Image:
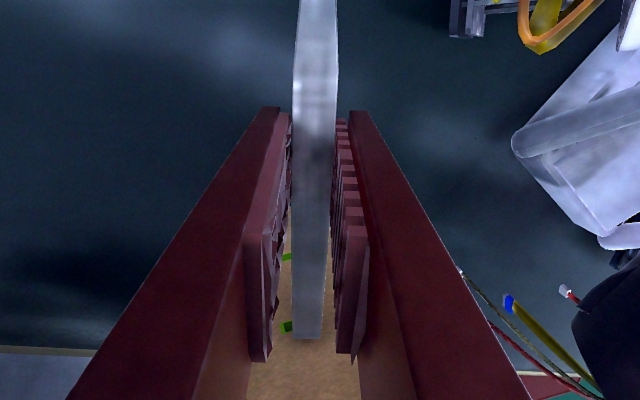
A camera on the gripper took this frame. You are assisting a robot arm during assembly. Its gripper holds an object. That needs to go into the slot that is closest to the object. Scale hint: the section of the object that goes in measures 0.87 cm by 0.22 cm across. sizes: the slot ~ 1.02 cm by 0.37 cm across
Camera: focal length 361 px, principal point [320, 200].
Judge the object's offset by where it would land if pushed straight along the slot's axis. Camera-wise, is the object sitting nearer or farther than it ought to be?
nearer
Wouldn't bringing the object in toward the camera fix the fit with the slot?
No
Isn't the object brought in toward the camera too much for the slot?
Yes
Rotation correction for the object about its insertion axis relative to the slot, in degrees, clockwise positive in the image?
-15
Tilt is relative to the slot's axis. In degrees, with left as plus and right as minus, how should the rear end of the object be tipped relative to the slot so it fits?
+8°
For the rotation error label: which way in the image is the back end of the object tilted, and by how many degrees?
Right, 8°
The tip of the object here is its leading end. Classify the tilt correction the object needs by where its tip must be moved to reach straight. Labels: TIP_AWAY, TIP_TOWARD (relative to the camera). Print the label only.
TIP_TOWARD
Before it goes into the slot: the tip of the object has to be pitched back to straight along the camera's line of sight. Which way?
Toward the lens
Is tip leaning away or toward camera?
away
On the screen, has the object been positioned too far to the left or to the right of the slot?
It has been positioned too far to the right.
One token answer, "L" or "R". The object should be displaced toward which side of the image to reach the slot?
L
